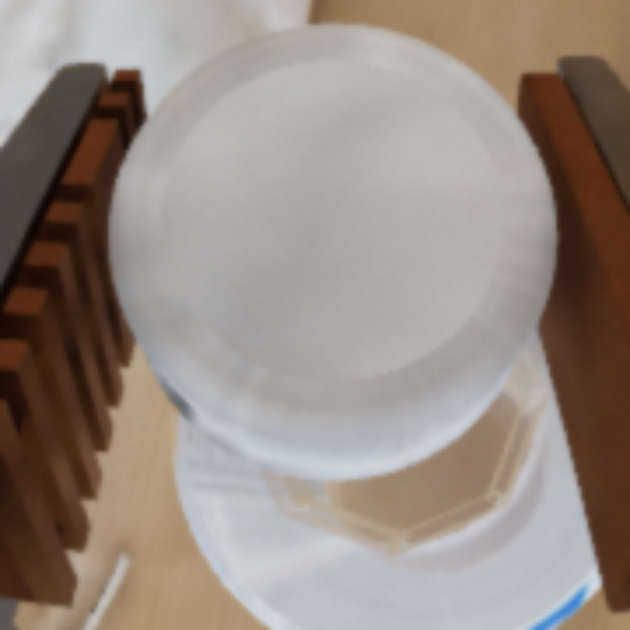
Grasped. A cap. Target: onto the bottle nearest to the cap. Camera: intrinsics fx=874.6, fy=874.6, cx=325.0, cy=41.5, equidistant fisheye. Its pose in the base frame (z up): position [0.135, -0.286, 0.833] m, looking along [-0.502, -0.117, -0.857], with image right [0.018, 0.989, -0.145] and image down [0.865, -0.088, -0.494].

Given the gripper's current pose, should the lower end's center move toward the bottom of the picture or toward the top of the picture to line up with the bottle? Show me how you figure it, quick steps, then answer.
Lower end at (332, 285), bottle at (388, 402)
Gap along the axis ≈ 3.8 mm
Pushed straight on, it lands at (338, 296)
Its miss has a component of 107.9 px toward the top of the picture
Scale that way ≈ 12.17 px/mm
Offset = 107.9 / 12.17 = 8.9 mm
So: Down
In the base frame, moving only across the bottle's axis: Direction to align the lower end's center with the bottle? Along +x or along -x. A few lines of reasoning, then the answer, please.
Move right ≈ 3.9 mm, along [0.02, 1.00, 0.00]
Move toward the bottom of the picture ≈ 8.9 mm, along [1.00, -0.02, 0.00]
x: 3.9 × 0.02 + 8.9 × 1.0 = 9.0 mm
So: +x
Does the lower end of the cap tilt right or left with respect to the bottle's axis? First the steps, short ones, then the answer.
Lower end at (332, 285)
10 mm back along its center line: (332, 245)
If it were straight, that would be at (311, 249)
The difference has a component of 21.2 px right
At about 14.87 px/mm, that's 21.2 / 14.87 = 1.4 mm
Its back end leans asin(1.4 / 10) = 8° that way, so its lower end points left
So: Left
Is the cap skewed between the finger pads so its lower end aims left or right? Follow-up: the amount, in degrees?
1° left
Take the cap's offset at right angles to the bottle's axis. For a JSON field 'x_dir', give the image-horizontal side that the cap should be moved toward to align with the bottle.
right
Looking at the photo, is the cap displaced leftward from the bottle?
Yes
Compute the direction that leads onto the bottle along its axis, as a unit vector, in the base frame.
[0.00, 0.00, -1.00]
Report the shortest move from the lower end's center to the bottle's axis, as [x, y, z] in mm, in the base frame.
[8.9, 3.7, 0.0]
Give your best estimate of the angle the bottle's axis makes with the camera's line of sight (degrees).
8
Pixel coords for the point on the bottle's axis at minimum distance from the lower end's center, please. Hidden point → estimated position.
(384, 396)
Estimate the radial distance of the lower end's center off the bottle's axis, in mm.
9.7
